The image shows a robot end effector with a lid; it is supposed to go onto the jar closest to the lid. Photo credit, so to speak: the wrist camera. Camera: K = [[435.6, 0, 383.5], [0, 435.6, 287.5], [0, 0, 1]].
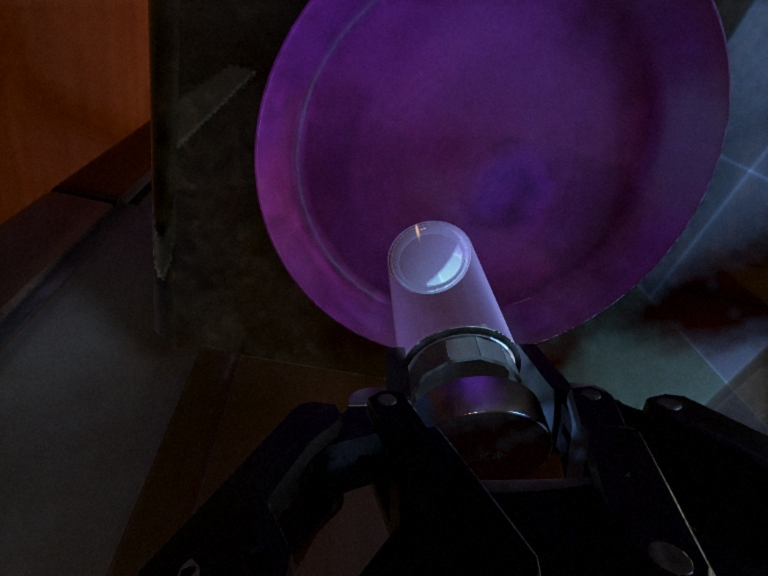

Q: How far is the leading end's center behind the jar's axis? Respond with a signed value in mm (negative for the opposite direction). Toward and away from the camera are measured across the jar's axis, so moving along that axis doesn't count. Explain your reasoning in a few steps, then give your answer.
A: Leading end at x=472, y=420, jar at x=466, y=396
Gap along the axis ≈ 7.8 mm
Pushed straight on, it lands at x=467, y=401
Its miss has a component of 4.5 px away from the viewer
Scale that way ≈ 1.93 px/mm
Offset = 4.5 / 1.93 = 2.3 mm
Answer: 2.3

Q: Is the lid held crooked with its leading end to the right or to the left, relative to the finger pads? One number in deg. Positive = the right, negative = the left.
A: 0

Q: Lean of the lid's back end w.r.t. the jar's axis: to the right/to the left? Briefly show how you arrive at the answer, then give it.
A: Leading end at x=472, y=420
10 mm back along its center line: x=478, y=448
If it were straight, that would be at x=479, y=447
The difference has a component of 1.0 px to the left
At about 3.31 px/mm, that's 1.0 / 3.31 = 0.3 mm
Its back end leans asin(0.3 / 10) = 2° that way, so its leading end points to the right
Answer: left

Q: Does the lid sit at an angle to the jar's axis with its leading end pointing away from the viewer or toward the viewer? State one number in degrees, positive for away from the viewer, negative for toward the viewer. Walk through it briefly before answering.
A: Leading end at x=472, y=420
10 mm back along its center line: x=478, y=448
If it were straight, that would be at x=479, y=447
The difference has a component of 0.6 px away from the viewer
At about 1.91 px/mm, that's 0.6 / 1.91 = 0.3 mm
Its back end leans asin(0.3 / 10) = 2° that way, so its leading end points toward the viewer
Answer: -2
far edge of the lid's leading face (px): x=481, y=455
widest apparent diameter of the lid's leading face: 136 px
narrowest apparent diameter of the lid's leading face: 80 px
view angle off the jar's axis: 51°
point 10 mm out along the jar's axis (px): x=473, y=421
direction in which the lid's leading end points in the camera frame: [-0.03, -0.61, 0.79]
